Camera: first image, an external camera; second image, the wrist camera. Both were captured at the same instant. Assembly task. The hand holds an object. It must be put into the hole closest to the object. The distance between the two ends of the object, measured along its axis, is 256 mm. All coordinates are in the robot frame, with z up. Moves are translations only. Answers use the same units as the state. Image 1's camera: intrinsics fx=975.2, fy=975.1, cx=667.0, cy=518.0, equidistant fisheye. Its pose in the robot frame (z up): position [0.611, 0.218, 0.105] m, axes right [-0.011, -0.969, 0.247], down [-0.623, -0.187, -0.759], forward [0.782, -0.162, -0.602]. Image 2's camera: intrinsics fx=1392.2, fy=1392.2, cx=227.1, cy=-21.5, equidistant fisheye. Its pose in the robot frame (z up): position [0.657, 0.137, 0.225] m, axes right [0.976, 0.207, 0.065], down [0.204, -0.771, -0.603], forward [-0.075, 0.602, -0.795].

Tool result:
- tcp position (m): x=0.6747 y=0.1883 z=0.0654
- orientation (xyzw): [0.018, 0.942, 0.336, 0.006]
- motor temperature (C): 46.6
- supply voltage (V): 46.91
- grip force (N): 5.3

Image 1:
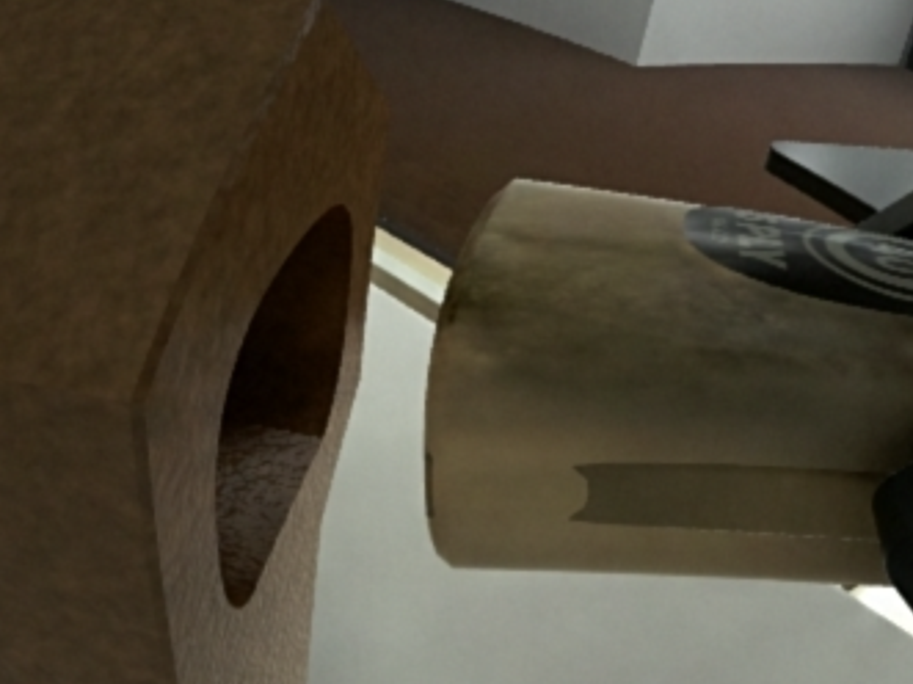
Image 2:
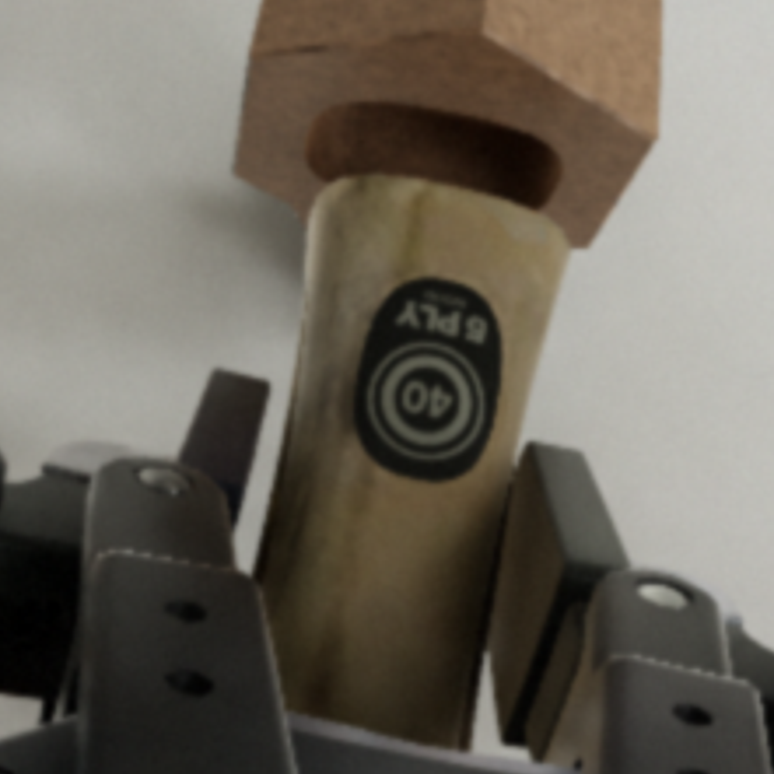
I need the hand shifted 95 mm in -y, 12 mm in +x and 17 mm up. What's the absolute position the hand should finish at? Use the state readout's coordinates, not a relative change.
x=0.6867 y=0.0933 z=0.0824
